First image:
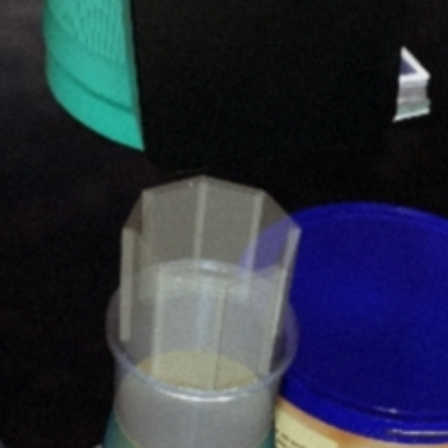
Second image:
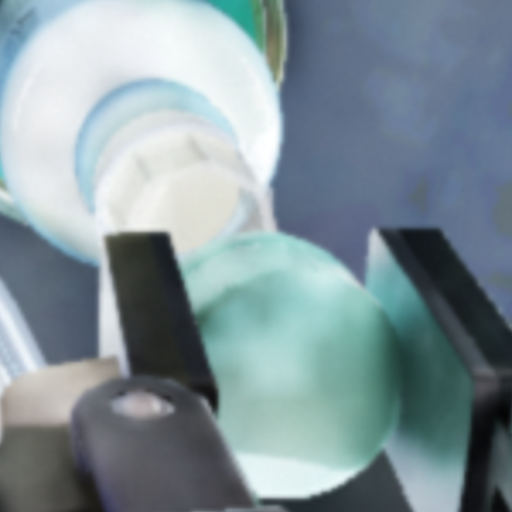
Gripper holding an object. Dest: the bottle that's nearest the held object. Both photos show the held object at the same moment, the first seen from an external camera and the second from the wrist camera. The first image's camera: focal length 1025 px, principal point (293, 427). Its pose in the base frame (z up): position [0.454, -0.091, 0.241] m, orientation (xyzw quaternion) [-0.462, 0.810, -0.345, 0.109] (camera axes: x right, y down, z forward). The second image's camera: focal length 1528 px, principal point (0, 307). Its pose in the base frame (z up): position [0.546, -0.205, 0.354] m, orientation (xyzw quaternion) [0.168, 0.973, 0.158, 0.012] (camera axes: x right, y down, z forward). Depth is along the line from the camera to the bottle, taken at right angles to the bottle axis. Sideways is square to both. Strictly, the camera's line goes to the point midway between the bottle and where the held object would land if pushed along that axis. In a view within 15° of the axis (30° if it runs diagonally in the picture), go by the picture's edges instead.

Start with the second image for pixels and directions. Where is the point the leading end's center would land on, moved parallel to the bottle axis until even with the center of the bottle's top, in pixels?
(223, 284)
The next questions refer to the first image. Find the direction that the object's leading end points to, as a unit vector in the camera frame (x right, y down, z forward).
[-0.21, 0.67, 0.71]
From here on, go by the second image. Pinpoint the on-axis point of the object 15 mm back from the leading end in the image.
(277, 372)
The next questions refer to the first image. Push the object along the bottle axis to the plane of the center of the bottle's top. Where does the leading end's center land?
(166, 249)
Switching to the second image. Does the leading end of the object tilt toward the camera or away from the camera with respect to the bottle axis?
away
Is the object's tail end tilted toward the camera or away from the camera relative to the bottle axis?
toward
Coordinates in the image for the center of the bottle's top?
(200, 240)
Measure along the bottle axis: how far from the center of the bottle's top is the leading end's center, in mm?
20.0 mm
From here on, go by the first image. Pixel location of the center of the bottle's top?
(213, 228)
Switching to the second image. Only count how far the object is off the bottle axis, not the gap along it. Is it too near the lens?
No
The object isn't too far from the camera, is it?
Yes, it is.
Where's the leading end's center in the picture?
(252, 335)
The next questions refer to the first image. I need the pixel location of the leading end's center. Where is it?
(177, 87)
